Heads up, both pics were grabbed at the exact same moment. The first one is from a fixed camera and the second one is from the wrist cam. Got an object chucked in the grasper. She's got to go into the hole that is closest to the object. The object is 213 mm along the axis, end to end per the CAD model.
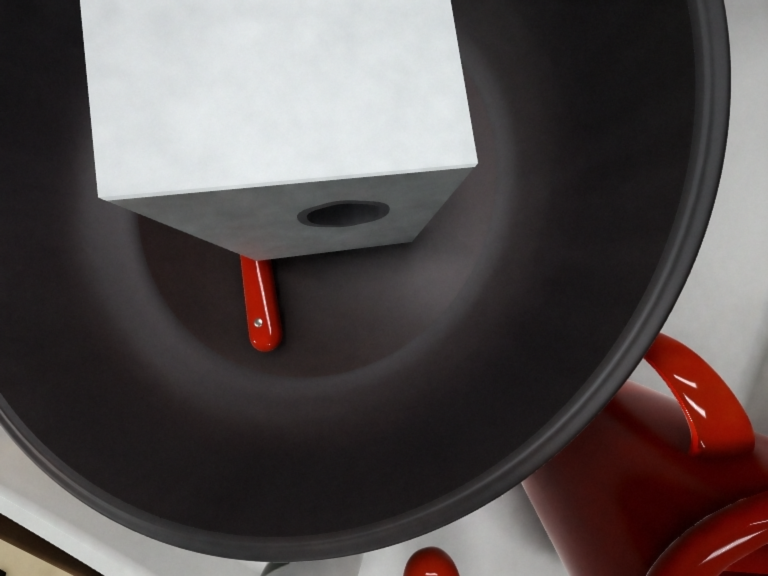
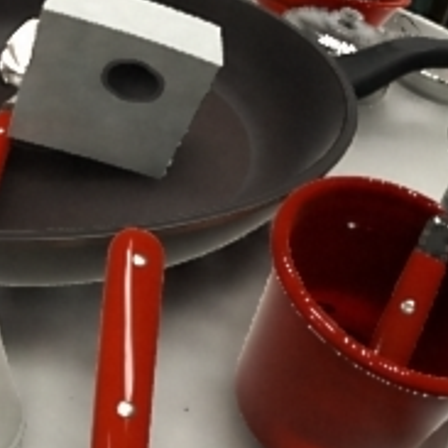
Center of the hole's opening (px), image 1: (344, 215)
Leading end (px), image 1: (427, 554)
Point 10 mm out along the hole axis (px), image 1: (349, 245)
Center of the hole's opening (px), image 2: (132, 81)
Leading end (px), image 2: (138, 233)
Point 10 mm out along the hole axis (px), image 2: (130, 91)
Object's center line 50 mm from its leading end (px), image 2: (126, 362)
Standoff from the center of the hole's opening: 104.9 mm
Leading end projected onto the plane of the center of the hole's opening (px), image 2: (155, 84)
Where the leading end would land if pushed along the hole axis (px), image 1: (376, 209)
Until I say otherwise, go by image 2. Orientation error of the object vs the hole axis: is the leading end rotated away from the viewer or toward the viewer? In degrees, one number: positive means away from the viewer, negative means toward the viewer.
-2
